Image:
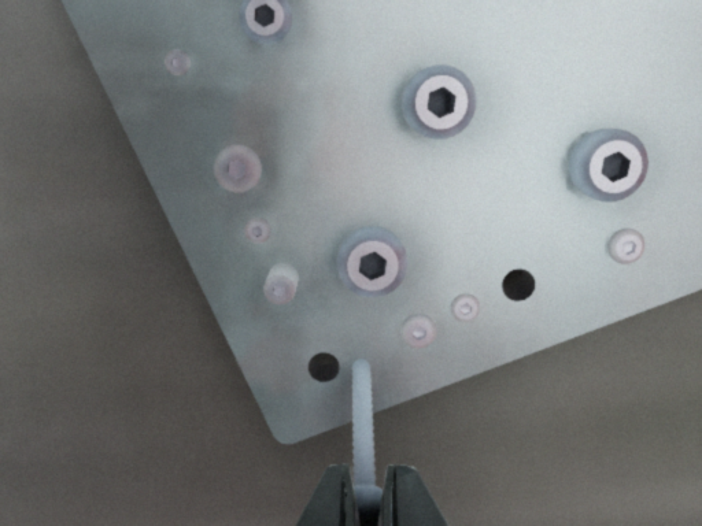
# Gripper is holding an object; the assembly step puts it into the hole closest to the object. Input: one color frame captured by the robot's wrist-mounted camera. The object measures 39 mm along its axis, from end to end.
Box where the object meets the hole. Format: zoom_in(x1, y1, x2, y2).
zoom_in(250, 336, 440, 526)
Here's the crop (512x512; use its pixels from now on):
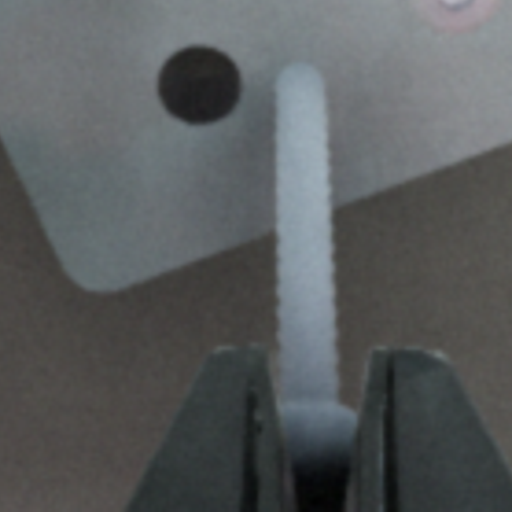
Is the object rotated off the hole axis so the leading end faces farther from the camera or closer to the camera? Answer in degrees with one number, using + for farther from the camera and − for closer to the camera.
-13
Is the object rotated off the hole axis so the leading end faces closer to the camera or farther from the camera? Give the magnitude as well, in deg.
closer, 13°
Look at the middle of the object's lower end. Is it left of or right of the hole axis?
right
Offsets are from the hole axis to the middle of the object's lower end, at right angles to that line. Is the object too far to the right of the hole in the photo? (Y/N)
Y
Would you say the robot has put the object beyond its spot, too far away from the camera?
No
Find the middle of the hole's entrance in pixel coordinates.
[199, 85]
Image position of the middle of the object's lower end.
[300, 80]
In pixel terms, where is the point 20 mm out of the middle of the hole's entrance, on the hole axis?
[191, 210]
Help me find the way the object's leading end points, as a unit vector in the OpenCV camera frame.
[0.00, -0.44, 0.90]
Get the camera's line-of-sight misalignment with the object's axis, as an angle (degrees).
35°
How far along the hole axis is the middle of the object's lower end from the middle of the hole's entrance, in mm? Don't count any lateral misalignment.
1.2 mm
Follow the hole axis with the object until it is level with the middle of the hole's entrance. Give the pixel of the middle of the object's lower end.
[299, 73]
